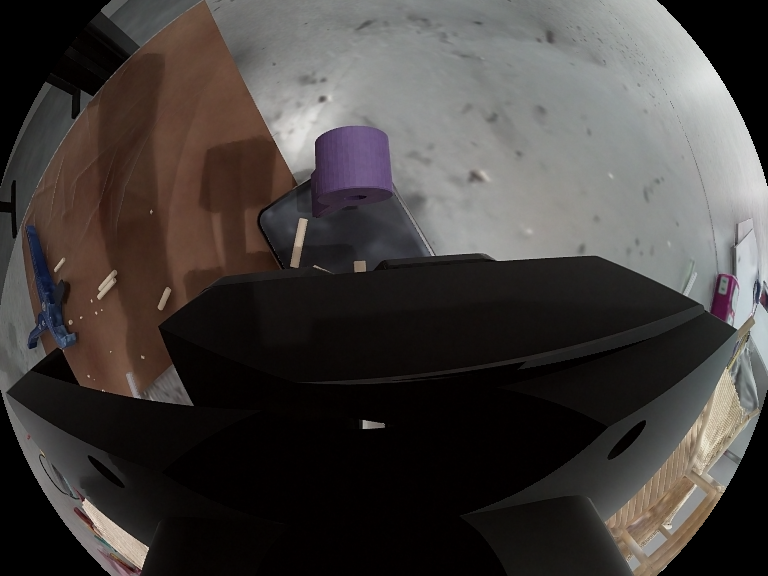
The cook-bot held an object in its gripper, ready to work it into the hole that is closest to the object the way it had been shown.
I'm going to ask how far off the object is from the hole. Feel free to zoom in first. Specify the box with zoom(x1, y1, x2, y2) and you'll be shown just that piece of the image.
zoom(280, 160, 400, 280)
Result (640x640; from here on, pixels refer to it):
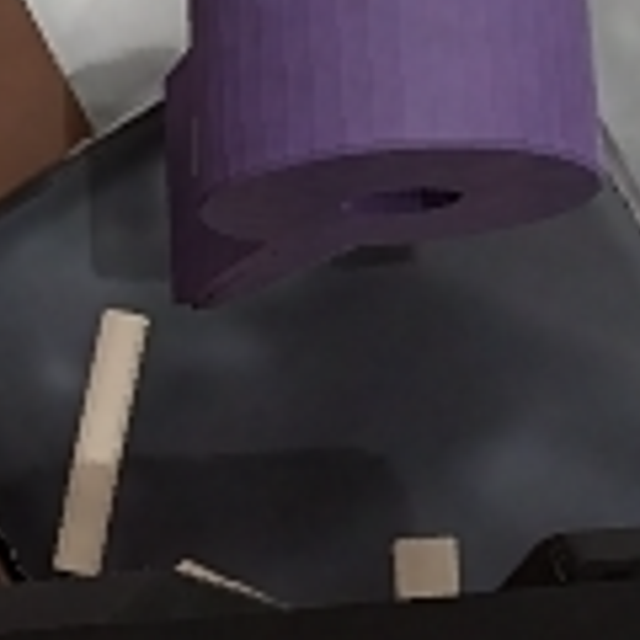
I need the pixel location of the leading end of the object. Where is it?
(423, 538)
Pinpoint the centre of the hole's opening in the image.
(401, 202)
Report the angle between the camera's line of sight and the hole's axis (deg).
76
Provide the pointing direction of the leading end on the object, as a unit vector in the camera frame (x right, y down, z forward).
[-0.08, -0.99, -0.10]
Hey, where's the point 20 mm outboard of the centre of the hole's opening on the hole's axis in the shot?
(420, 458)
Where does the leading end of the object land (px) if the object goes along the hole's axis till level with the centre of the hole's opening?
(398, 207)
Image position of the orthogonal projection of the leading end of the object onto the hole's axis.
(427, 538)
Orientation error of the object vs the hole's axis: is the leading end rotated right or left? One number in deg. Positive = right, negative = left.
0
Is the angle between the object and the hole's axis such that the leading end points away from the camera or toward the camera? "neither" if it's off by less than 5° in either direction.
neither
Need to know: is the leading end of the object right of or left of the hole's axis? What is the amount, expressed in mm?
0.3 mm left
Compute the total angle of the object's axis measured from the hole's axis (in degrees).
0
